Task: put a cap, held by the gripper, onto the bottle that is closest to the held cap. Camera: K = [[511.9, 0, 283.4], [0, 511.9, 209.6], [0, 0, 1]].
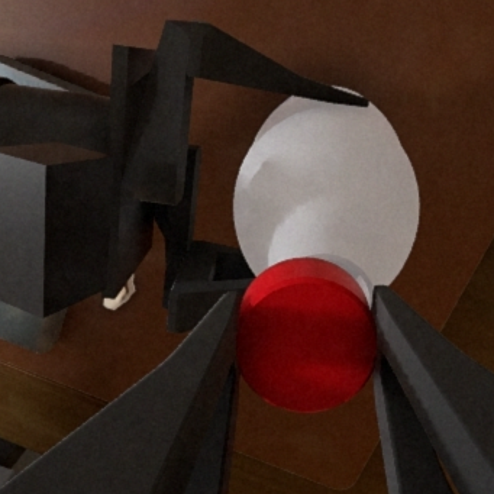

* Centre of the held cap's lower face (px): (304, 319)
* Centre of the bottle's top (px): (323, 302)
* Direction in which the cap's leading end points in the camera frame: [0.01, -0.18, 0.98]
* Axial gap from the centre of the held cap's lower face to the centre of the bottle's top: 2 mm
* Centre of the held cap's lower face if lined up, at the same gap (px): (323, 306)
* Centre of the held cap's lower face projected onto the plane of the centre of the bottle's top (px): (304, 315)
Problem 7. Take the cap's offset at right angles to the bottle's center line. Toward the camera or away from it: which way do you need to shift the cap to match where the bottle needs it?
Toward
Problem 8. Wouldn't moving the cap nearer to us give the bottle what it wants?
Yes
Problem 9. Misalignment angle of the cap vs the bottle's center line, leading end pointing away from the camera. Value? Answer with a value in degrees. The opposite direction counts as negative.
5
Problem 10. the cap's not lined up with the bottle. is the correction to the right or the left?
to the right
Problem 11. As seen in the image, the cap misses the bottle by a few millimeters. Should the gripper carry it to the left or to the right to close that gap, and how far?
To the right, 4 mm
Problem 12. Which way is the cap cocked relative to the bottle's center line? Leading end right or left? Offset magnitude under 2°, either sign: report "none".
Left
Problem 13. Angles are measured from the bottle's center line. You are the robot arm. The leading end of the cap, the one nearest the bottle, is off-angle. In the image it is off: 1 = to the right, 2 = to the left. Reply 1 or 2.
2
